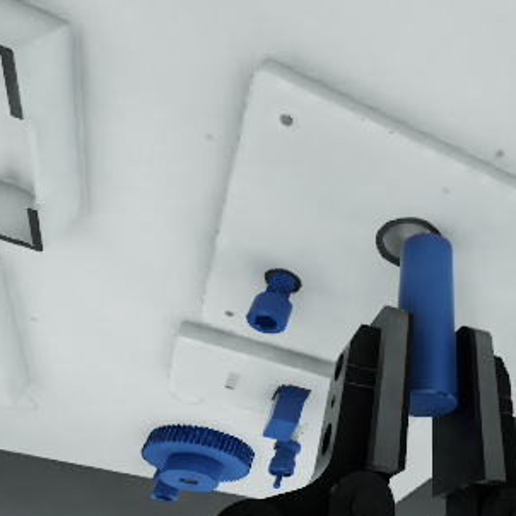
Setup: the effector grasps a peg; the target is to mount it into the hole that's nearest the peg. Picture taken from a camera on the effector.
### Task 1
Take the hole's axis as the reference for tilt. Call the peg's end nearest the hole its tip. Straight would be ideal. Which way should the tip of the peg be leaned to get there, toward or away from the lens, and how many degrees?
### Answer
Away from the lens, 5°
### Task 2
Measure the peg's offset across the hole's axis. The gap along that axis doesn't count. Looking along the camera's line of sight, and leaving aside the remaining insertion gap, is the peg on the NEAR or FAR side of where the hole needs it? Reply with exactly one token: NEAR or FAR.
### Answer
NEAR
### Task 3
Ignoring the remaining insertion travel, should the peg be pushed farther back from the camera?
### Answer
Yes.
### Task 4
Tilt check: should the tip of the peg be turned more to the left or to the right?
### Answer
right
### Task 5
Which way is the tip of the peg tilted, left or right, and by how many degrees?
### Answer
Left, 3 degrees
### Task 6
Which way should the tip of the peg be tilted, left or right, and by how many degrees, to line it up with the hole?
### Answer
Right, 3 degrees
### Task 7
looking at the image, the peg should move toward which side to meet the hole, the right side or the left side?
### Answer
the left side
